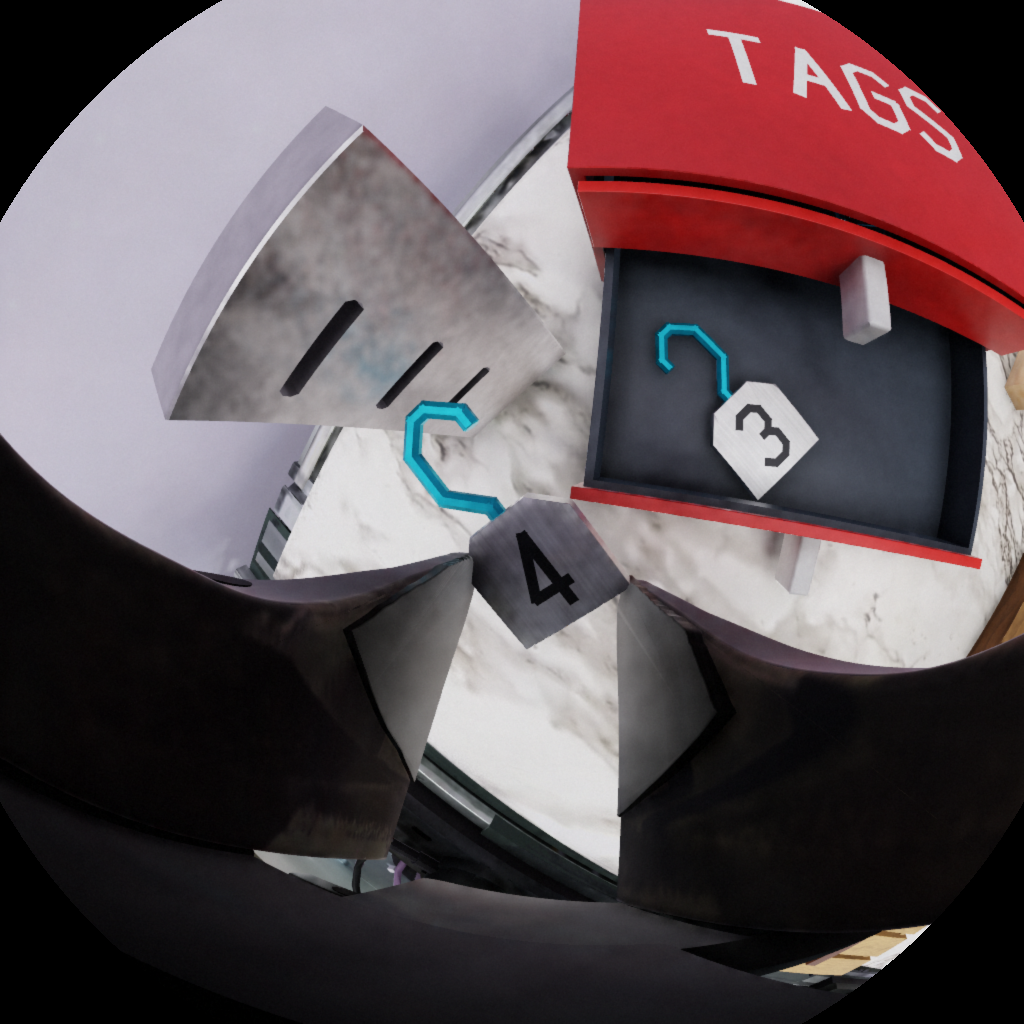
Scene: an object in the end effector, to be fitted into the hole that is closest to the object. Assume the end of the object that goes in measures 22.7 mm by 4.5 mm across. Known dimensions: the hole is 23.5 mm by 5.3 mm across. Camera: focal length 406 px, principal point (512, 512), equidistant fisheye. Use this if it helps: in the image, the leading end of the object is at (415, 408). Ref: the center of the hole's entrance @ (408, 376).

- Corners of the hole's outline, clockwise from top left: (435, 339), (445, 344), (385, 409), (373, 407)
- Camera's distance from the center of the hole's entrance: 10.4 cm
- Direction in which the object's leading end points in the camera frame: [-0.62, -0.79, -0.05]
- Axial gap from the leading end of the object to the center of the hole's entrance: 5 mm
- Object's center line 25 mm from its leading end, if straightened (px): (471, 481)
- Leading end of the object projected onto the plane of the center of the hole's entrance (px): (404, 395)
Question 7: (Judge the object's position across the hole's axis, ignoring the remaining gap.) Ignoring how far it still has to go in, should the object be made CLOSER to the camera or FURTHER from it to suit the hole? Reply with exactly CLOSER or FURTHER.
CLOSER
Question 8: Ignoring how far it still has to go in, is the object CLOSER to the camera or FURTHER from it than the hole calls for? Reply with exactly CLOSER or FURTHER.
FURTHER
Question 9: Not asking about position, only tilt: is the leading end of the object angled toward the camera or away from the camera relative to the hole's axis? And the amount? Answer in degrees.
Toward, 8 deg
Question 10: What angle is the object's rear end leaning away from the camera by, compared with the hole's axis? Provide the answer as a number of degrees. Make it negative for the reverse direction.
8
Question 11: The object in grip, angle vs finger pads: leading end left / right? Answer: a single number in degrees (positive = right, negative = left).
-45
